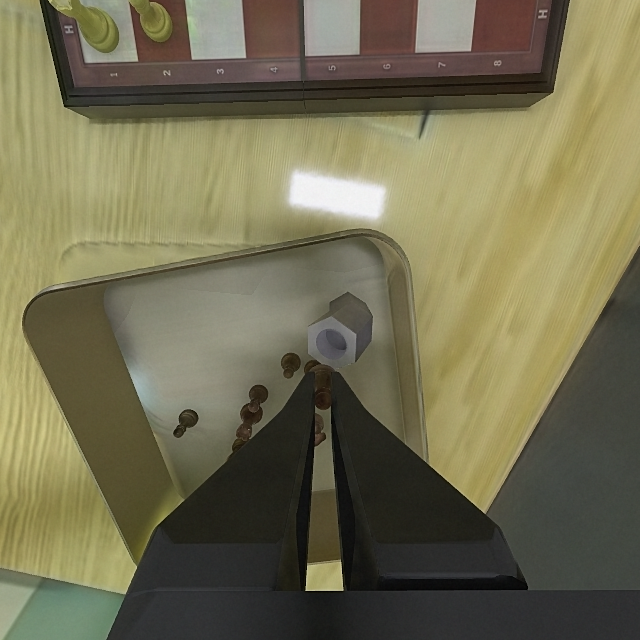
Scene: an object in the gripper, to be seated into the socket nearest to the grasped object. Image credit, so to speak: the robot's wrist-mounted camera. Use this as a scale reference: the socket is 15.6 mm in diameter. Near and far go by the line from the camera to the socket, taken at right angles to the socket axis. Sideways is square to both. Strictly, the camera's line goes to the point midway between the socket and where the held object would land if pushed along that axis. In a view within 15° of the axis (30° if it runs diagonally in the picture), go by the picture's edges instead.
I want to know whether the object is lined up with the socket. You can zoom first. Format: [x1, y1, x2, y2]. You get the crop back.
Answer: [260, 310, 380, 430]
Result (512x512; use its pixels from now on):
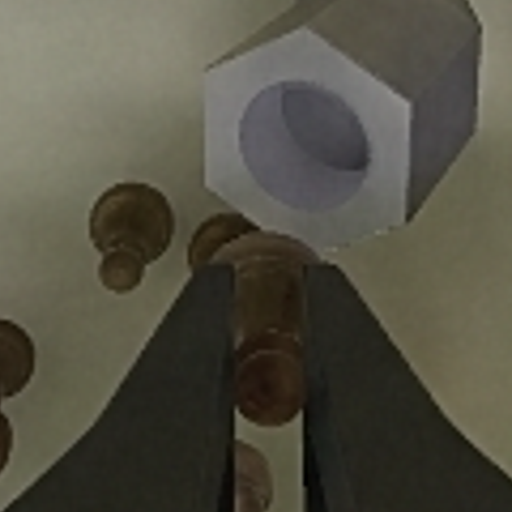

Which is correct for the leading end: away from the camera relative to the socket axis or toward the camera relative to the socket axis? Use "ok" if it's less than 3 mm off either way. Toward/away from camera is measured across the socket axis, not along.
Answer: away

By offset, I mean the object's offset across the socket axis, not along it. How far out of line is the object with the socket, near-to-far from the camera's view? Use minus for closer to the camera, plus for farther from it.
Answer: +5.1 mm

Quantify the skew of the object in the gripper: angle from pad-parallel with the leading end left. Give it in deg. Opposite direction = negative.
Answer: 0
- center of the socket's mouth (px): [303, 146]
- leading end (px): [266, 288]
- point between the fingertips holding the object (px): [268, 315]
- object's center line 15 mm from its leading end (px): [266, 372]
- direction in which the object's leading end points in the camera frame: [0.01, -0.33, 0.94]
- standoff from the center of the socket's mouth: 0.0164 m
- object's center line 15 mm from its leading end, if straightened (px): [201, 363]
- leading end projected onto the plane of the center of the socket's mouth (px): [324, 221]
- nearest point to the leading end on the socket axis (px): [241, 206]
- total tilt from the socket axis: 23°
